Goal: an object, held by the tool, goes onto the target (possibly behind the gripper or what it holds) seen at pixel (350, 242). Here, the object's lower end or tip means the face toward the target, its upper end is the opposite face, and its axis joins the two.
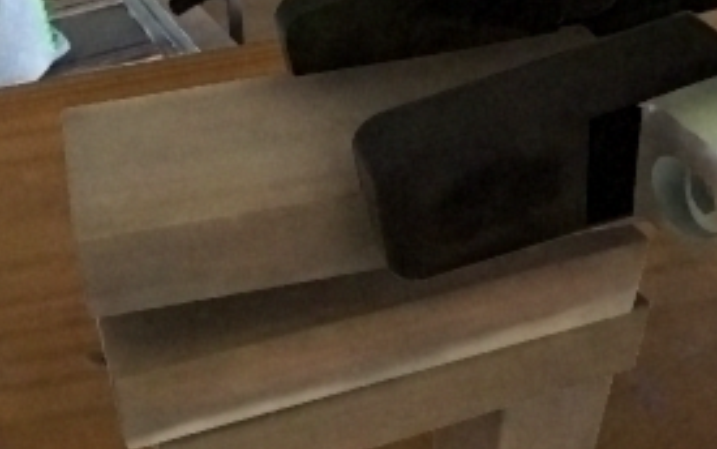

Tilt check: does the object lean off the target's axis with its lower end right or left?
left
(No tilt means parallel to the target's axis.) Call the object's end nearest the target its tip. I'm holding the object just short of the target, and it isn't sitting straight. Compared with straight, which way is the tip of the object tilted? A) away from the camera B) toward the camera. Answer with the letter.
A
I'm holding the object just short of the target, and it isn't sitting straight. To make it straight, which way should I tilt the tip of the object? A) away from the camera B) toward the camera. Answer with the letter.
B
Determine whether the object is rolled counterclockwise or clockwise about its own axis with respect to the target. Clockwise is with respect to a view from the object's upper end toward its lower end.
clockwise
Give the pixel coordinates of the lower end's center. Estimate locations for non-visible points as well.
(351, 199)
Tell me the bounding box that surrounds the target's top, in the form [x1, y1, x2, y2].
[78, 134, 658, 385]
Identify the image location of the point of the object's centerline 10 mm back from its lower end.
(355, 145)
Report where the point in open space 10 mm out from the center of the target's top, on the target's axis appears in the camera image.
(351, 188)
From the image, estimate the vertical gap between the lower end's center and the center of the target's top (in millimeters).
8.5 mm
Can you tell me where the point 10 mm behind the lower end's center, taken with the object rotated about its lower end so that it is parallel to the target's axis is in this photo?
(351, 140)
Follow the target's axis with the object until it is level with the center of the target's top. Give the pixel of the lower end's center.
(350, 244)
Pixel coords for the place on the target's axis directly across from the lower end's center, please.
(351, 196)
